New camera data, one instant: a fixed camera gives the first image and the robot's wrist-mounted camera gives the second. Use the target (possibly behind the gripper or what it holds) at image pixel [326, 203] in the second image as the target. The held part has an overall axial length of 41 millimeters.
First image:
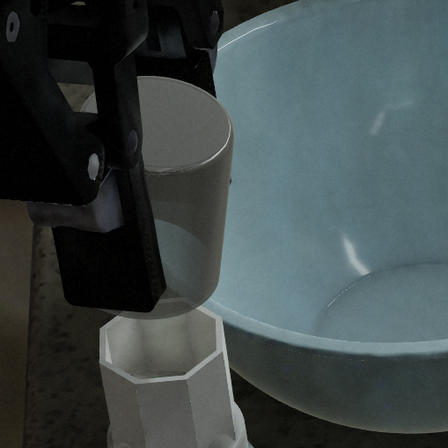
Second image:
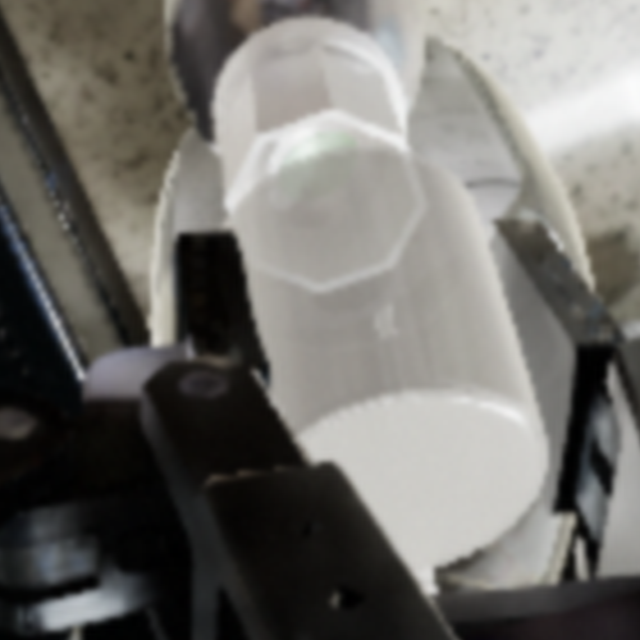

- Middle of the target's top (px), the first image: (160, 339)
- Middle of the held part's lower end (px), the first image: (139, 265)
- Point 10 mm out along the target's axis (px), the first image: (154, 306)
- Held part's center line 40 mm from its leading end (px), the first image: (157, 124)
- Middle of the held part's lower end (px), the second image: (349, 255)
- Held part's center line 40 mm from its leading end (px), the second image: (403, 487)
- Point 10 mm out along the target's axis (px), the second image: (332, 235)
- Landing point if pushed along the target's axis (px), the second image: (334, 187)
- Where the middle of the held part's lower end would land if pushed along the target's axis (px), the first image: (151, 334)

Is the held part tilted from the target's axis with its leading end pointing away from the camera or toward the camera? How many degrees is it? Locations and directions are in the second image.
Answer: Toward, 13 degrees

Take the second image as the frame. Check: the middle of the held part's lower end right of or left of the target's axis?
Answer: Right

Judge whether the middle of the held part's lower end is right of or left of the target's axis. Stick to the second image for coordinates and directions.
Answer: Right

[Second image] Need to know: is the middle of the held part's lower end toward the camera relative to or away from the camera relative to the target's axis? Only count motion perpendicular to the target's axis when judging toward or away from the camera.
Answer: Toward

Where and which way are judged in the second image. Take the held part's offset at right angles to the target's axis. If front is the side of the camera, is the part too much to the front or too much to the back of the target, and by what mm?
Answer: Too much to the front, 2.3 mm.
